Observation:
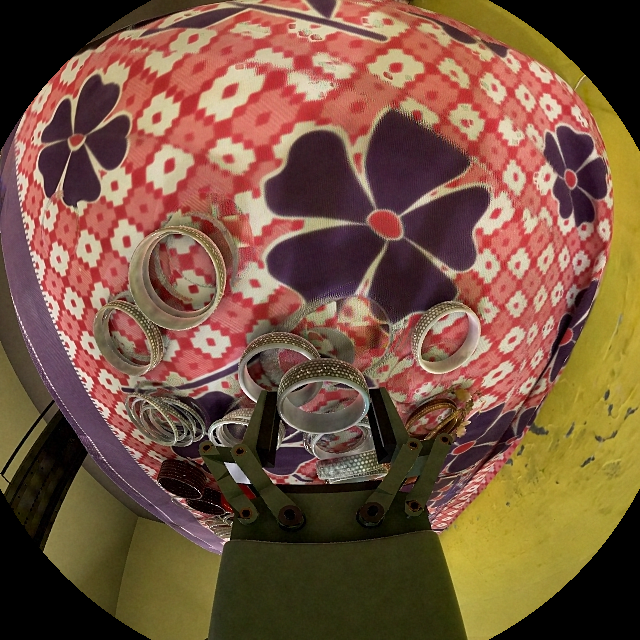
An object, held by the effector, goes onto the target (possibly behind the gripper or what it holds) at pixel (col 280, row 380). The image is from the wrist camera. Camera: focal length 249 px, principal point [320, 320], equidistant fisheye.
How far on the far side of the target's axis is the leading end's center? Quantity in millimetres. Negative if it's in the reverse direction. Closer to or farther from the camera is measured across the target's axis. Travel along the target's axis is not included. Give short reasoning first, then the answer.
Leading end at [322, 390], target at [280, 380]
Gap along the axis ≈ 5.6 mm
Pushed straight on, it lands at [322, 385]
Its miss has a component of 5.9 px further from the camera
Scale that way ≈ 1.01 px/mm
Offset = 5.9 / 1.01 = 5.8 mm
Final answer: 5.8

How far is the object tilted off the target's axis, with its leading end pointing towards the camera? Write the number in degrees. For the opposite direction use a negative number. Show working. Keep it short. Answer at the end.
If it were straight, the object would be seen about 42° from end-on
It's seen about 48° from end-on
Its tail end leans 48 - 42 = 6° further from the camera, so its leading end points nearer to the camera
Final answer: 6

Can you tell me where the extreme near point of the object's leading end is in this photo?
[323, 356]

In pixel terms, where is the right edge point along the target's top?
[323, 379]

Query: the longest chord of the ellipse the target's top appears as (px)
85 px

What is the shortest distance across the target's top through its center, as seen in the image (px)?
66 px

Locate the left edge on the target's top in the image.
[238, 380]

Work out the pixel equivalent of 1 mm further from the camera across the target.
1.0

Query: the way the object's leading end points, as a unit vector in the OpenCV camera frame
[-0.02, -0.52, 0.85]
